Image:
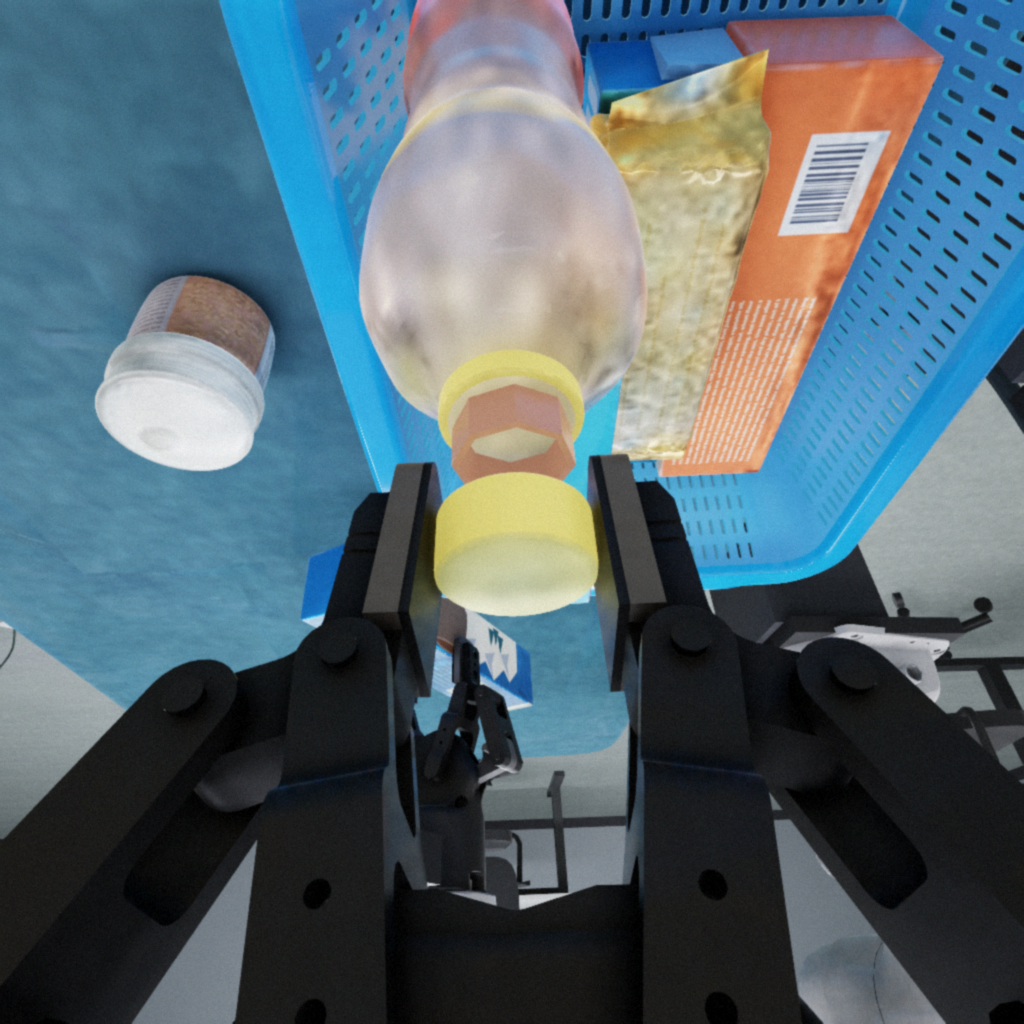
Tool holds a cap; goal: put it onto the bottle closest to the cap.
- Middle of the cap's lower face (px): (514, 518)
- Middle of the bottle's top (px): (513, 465)
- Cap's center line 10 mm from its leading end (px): (516, 563)
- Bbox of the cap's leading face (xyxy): [436, 468, 591, 558]
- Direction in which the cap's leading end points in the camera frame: [-0.04, -0.81, 0.59]
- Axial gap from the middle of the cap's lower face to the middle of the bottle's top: 10.0 mm
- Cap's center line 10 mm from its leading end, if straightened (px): (516, 563)
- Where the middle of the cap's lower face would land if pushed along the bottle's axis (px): (512, 477)

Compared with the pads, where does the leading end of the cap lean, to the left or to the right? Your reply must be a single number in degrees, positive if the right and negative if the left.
-1.1

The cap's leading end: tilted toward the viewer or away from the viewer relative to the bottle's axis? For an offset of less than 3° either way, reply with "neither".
neither

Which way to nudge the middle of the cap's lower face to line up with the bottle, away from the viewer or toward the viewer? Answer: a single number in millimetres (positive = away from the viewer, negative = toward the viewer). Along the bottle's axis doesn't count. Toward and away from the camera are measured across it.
-3.6
